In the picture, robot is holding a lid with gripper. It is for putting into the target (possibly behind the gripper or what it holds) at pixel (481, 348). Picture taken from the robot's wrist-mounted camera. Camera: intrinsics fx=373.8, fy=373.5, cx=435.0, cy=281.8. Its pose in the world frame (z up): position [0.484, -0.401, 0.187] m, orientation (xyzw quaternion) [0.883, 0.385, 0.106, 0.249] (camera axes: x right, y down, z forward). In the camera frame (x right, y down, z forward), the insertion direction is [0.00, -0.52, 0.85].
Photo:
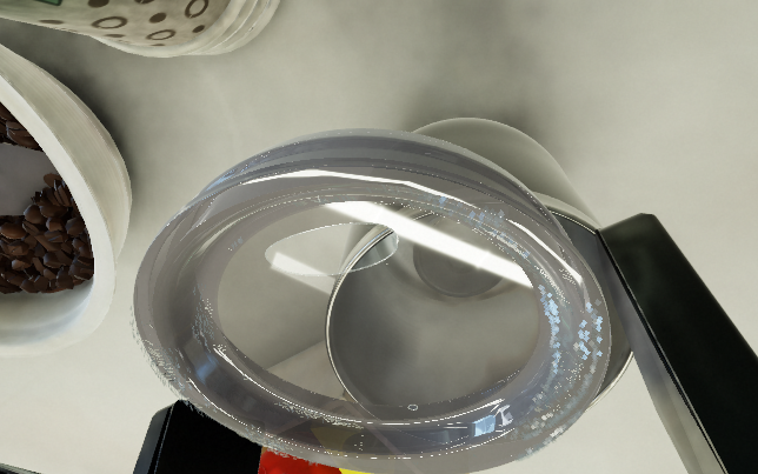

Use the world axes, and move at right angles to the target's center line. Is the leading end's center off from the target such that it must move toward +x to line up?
Yes

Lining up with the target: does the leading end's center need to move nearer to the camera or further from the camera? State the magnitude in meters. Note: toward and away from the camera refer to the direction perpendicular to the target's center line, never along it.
Further, 0.0191 m

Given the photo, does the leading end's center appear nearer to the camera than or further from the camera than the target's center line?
Nearer

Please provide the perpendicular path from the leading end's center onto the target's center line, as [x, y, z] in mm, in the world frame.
[28.7, 3.0, 0.0]

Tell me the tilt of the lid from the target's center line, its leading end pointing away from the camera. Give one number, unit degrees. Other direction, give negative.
-9.5

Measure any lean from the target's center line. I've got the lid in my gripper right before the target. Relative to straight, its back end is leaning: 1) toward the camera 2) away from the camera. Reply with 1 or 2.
2

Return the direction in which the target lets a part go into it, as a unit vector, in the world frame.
[0.00, 0.00, -1.00]

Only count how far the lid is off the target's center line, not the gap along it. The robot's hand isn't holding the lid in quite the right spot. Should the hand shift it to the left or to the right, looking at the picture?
It should shift it to the right.

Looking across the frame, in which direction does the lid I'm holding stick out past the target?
To the left.

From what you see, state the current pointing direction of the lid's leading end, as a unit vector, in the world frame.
[-0.13, 0.11, -0.99]
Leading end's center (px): [385, 312]
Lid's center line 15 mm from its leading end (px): [377, 374]
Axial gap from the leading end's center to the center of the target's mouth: 0.0105 m
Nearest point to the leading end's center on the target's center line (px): [486, 379]
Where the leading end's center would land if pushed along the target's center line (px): [391, 285]
